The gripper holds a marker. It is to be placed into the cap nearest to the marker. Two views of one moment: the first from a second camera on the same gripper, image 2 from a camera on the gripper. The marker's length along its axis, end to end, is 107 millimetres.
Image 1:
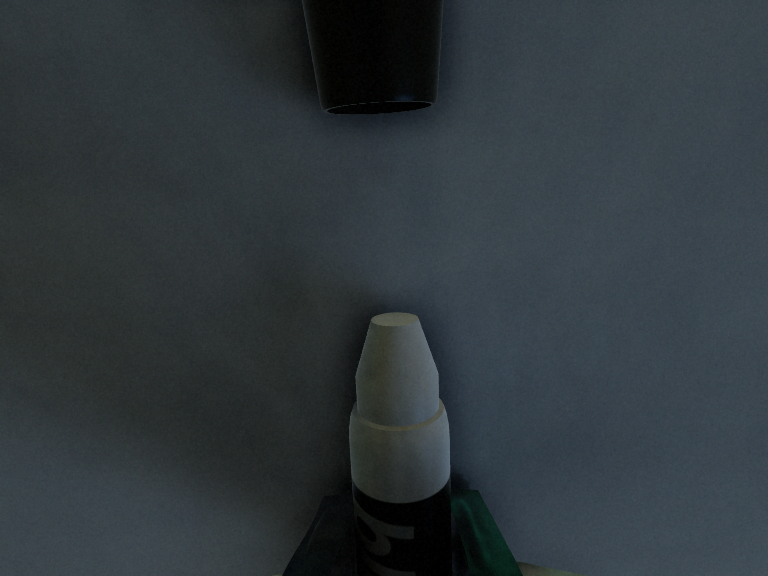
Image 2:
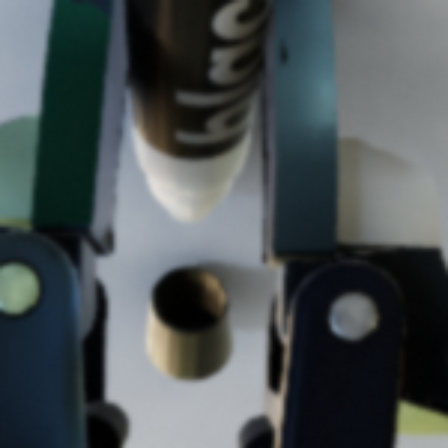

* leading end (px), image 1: (394, 318)
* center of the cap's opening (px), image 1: (379, 108)
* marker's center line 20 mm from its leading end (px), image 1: (398, 425)
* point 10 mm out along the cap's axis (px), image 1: (383, 181)
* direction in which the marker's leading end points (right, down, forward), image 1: [-0.04, -0.98, -0.21]
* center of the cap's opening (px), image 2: (190, 298)
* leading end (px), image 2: (188, 202)
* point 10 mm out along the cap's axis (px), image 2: (190, 275)
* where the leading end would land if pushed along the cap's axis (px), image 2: (188, 289)
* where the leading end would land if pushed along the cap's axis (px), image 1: (382, 109)
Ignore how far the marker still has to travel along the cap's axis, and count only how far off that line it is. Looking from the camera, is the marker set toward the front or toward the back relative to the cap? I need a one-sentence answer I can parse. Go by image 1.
It is set toward the back.
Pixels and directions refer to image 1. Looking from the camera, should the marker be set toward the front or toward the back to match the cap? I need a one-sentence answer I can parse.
It should be set toward the front.
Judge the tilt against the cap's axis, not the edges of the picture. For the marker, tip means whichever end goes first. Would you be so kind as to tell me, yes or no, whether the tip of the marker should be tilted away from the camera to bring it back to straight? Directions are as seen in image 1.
No
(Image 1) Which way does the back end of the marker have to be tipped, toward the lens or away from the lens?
Away from the lens
